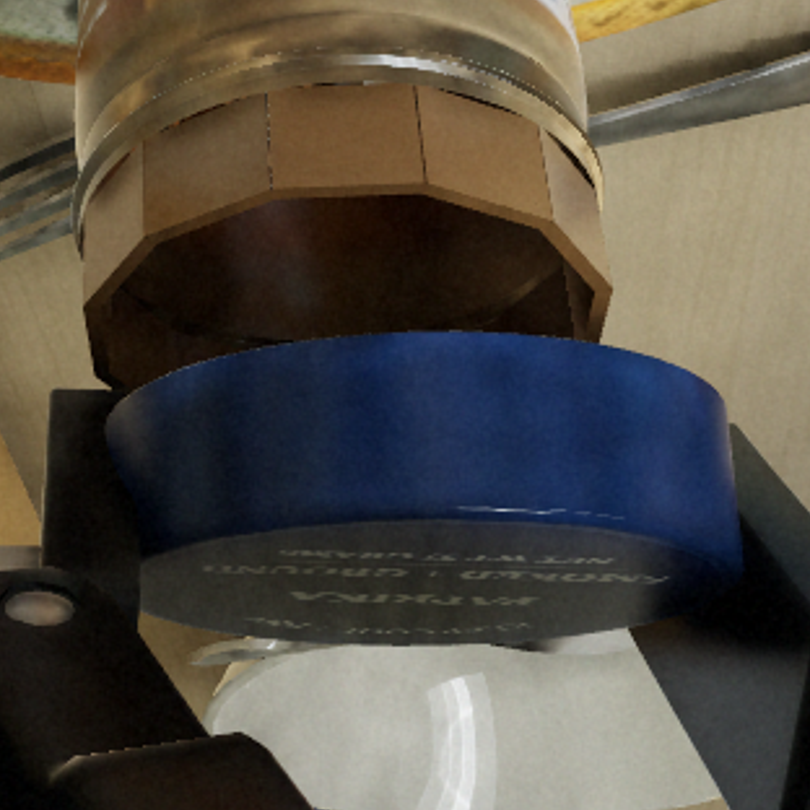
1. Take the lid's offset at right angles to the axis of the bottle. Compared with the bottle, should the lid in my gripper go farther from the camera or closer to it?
It should go closer to the camera.
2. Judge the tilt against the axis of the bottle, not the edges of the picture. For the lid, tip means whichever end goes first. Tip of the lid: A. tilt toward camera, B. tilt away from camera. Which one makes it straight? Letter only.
B
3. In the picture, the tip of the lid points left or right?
right
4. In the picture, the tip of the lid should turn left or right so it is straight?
left
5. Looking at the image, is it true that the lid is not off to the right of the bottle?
No
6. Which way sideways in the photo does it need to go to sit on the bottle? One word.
left
